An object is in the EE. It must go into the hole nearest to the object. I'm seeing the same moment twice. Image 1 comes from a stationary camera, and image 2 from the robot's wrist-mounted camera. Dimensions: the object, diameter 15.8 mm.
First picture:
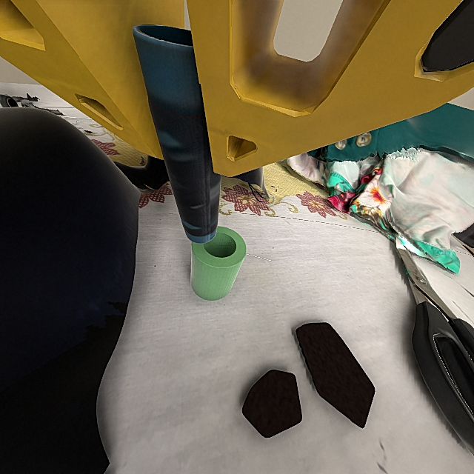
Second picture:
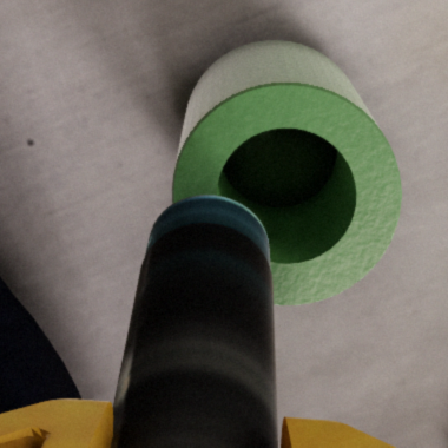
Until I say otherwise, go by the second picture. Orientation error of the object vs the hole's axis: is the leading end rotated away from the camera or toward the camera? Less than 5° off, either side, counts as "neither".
Toward
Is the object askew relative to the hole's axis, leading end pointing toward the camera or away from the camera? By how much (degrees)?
Toward, 14°
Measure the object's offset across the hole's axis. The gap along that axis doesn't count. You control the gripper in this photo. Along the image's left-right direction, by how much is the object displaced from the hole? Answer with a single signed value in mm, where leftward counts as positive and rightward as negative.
+10.2 mm
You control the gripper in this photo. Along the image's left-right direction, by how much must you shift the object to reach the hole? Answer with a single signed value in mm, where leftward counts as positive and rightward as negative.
-10.2 mm
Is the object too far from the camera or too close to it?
Too far from the camera, by 3.1 mm.
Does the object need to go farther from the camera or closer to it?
Closer to the camera, by 3.1 mm.
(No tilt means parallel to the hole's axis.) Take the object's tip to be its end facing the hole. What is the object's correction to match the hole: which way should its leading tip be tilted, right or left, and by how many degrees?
Left, 2 degrees
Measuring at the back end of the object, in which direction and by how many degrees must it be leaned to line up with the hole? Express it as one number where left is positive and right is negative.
-2°
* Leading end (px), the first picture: [201, 230]
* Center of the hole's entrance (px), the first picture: [220, 244]
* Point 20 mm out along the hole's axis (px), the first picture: [226, 215]
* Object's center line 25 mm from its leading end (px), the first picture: [197, 190]
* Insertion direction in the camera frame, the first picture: [-0.22, 0.69, 0.69]
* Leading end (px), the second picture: [208, 247]
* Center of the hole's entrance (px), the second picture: [286, 196]
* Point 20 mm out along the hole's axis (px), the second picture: [296, 248]
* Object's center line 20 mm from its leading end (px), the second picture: [199, 355]
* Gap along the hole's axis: 9.5 mm
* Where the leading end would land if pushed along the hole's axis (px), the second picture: [210, 222]
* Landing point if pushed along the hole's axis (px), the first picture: [200, 243]
